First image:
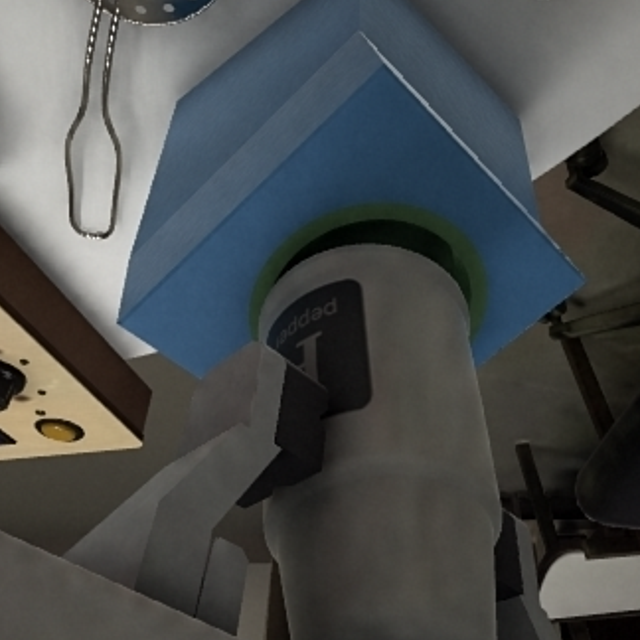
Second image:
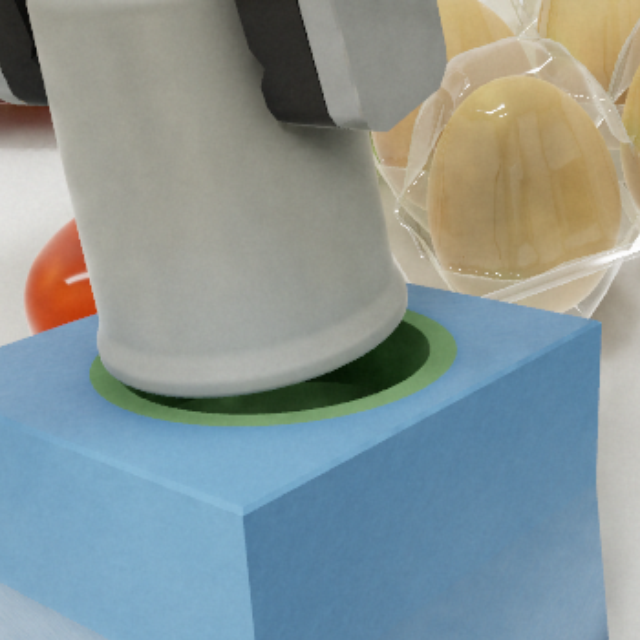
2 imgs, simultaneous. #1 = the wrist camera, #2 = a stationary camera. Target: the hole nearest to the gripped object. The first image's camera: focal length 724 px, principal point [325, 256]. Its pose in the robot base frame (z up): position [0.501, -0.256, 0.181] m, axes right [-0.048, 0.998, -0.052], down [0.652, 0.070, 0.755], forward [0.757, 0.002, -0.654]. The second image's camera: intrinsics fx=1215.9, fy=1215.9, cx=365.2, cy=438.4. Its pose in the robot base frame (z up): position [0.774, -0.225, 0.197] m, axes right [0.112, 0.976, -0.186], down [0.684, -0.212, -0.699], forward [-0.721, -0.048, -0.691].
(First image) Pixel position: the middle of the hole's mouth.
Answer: [370, 311]
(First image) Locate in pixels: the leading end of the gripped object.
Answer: [363, 327]
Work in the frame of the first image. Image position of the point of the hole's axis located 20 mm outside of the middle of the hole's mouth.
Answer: [389, 367]
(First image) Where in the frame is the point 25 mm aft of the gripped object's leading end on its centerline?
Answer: [371, 414]
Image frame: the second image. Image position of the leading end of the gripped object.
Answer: [254, 323]
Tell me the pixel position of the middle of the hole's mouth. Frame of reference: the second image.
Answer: [274, 353]
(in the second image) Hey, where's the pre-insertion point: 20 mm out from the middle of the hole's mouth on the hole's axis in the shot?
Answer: [263, 221]
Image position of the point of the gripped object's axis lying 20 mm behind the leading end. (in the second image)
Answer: [226, 194]
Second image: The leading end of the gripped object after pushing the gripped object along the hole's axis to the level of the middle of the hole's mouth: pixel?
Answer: [257, 355]
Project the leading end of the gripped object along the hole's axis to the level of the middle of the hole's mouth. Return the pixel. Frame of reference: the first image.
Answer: [359, 314]
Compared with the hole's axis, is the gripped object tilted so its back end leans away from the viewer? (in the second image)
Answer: No
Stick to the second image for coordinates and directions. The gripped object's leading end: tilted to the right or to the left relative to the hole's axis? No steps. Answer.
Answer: Right
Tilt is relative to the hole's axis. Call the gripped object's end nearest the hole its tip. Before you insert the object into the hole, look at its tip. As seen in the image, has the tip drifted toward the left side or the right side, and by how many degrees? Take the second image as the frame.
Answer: The right side, 6 degrees
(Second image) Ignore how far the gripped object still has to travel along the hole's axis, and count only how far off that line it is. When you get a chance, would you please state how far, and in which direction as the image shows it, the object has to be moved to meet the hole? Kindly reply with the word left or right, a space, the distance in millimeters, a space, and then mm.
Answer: right 3 mm
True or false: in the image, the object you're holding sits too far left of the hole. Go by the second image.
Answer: True
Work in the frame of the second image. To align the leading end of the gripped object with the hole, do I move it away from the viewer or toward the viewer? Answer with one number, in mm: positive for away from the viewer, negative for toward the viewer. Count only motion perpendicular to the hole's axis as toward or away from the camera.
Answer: 1
